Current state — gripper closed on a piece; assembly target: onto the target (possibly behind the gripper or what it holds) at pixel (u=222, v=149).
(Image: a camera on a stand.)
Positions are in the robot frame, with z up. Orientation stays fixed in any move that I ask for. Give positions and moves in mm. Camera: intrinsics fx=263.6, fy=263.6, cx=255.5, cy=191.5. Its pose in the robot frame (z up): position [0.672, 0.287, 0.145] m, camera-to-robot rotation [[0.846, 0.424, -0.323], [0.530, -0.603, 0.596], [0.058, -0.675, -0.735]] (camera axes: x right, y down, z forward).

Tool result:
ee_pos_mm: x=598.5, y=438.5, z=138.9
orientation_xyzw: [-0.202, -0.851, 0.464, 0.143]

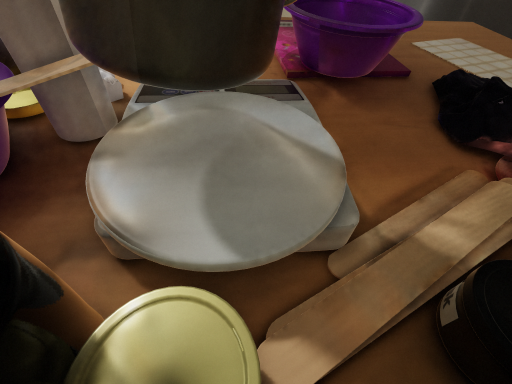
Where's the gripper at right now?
x=598.5, y=438.5, z=138.9

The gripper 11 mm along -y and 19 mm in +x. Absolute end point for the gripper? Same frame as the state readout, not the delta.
x=617.5, y=427.5, z=138.9
